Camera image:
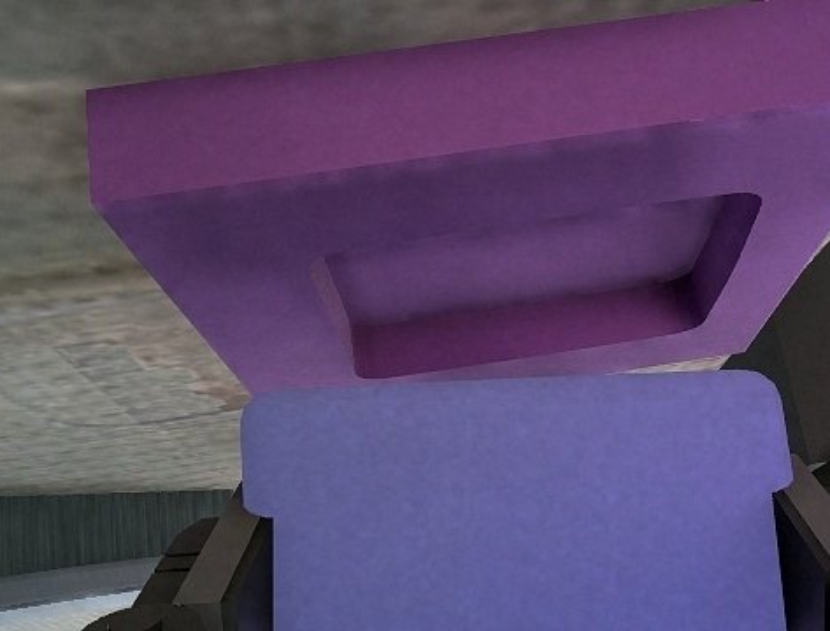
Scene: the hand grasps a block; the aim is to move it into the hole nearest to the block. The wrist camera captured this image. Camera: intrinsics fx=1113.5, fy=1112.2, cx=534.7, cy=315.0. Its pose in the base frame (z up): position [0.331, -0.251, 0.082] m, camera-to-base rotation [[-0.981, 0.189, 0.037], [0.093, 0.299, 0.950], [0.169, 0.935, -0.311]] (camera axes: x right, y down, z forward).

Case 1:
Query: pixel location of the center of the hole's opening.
[537, 299]

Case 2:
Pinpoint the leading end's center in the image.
[513, 410]

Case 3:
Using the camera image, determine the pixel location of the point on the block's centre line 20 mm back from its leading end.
[519, 541]

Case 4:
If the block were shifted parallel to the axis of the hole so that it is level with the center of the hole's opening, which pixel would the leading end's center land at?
[488, 266]

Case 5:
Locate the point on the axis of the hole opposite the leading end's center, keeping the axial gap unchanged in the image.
[561, 430]

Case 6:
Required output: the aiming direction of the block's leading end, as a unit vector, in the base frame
[-0.13, -0.09, -0.99]

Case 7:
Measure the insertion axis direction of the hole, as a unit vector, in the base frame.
[0.00, 0.00, -1.00]

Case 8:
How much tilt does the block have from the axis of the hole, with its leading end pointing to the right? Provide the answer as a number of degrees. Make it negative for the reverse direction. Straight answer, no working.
+7

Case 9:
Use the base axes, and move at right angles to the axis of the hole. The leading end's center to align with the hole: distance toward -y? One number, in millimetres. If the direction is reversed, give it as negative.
-20.8

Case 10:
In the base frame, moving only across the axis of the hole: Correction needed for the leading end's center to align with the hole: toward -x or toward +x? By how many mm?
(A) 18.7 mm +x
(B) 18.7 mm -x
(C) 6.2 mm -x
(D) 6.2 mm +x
C

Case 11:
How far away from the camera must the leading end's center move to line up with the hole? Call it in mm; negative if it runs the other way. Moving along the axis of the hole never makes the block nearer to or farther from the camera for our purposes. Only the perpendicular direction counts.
+20.5

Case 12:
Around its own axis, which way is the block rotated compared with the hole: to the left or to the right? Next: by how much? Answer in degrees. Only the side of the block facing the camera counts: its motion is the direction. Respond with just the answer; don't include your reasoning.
1° left

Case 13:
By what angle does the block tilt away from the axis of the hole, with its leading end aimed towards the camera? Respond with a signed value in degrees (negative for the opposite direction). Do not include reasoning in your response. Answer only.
+6

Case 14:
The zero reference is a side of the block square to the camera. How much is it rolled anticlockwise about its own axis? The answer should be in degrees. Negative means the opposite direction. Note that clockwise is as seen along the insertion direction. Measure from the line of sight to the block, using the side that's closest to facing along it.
-1

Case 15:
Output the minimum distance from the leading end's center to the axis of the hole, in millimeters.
21.7
